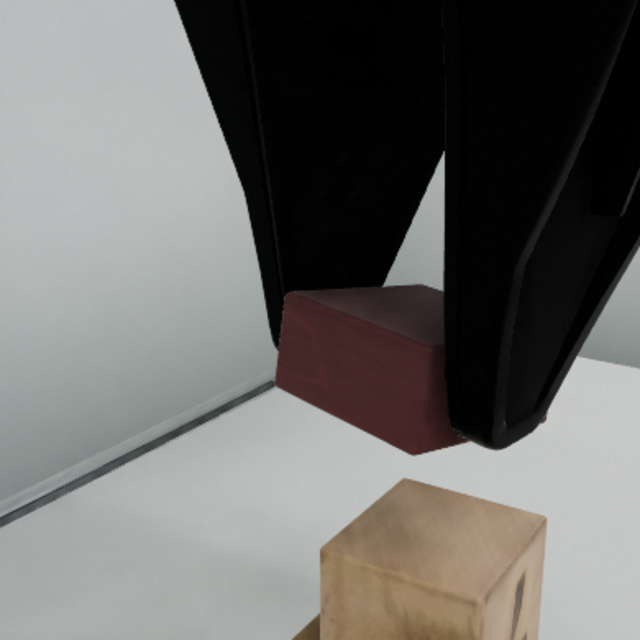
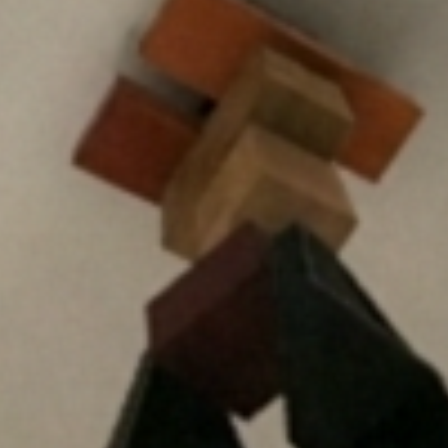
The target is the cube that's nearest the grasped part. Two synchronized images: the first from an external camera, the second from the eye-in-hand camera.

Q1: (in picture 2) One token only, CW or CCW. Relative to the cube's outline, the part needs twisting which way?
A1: CCW
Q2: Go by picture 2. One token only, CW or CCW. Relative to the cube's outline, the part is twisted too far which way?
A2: CW
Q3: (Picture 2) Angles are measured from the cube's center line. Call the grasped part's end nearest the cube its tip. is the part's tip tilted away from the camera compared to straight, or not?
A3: no
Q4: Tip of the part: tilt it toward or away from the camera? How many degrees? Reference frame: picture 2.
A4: Away, 8°
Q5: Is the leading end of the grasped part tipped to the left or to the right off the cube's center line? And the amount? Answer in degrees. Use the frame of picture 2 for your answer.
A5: Left, 2 degrees
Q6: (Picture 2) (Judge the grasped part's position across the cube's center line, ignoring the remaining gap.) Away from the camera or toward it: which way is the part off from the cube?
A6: toward
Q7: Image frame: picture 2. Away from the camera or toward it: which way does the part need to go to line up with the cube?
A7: away
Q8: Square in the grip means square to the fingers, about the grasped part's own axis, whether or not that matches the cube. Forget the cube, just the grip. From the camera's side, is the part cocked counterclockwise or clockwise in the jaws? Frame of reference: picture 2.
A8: clockwise
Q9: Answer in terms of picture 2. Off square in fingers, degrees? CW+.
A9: +2°
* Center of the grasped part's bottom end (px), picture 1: (410, 406)
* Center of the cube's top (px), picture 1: (437, 529)
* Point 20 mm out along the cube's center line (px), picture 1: (440, 420)
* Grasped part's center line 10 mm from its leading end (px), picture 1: (420, 341)
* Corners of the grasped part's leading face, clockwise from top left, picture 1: (271, 387), (408, 366), (547, 424), (413, 459)
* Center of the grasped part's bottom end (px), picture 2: (241, 296)
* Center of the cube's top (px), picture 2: (280, 245)
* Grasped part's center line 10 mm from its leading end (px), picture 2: (249, 331)
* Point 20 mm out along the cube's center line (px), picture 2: (293, 294)
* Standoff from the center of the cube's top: 28 mm
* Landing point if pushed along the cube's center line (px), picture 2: (231, 227)
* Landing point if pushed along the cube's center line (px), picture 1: (407, 570)
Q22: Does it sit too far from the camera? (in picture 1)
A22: No.
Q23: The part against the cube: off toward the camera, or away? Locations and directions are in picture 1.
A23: toward the camera
